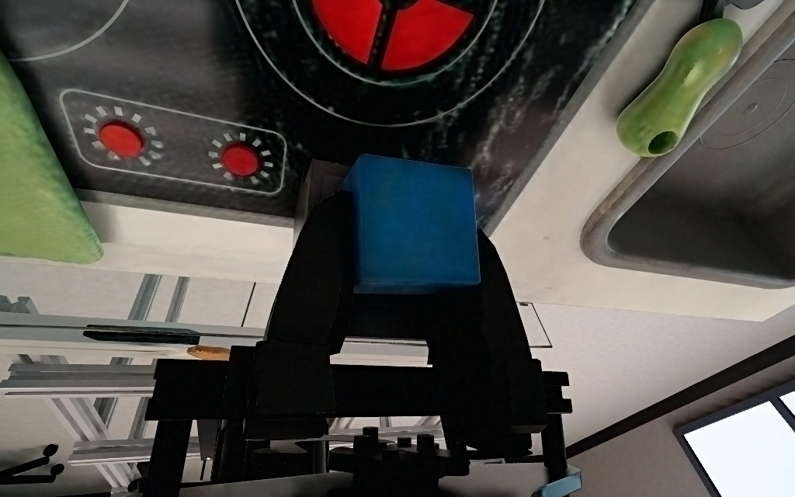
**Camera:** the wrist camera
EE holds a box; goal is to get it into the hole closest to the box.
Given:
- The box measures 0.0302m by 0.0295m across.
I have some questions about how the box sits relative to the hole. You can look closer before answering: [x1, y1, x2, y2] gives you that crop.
[250, 150, 460, 360]
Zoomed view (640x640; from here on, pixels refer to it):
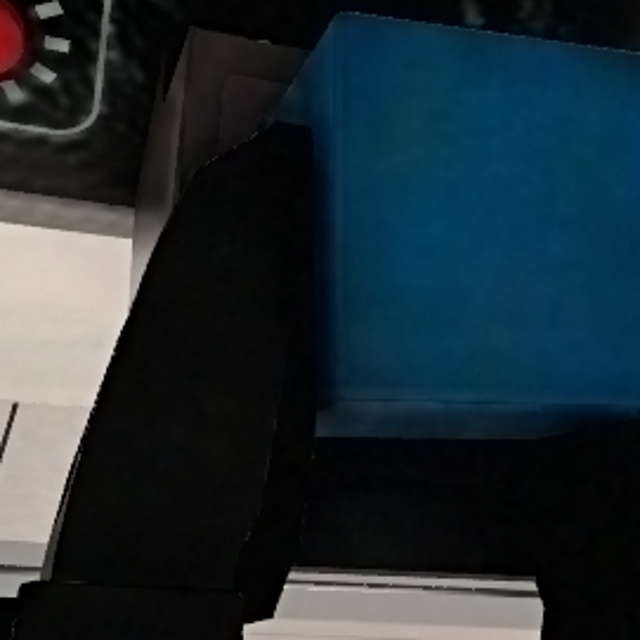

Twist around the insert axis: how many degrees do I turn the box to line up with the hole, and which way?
4°, clockwise

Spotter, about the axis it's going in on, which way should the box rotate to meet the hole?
Clockwise

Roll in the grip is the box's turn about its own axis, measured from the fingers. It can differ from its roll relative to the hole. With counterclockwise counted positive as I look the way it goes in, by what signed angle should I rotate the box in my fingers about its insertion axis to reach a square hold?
-5°

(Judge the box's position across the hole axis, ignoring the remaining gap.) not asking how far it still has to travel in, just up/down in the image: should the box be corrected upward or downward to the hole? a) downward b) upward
b

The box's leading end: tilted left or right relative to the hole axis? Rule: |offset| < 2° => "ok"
ok

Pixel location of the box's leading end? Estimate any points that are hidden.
x=399, y=293

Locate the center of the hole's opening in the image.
x=402, y=286

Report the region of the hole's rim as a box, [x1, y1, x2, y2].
[230, 112, 549, 454]

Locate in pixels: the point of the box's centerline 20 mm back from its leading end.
x=474, y=244

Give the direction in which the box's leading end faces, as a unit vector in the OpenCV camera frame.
[-0.36, 0.20, 0.91]

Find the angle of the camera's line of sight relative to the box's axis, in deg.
22

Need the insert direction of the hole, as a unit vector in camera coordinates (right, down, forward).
[-0.36, 0.21, 0.91]

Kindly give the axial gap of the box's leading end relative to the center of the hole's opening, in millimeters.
2.2

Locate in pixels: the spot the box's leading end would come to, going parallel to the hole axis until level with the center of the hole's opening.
x=392, y=297

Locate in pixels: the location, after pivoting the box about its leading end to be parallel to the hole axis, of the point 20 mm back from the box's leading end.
x=474, y=243

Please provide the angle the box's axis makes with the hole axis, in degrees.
0
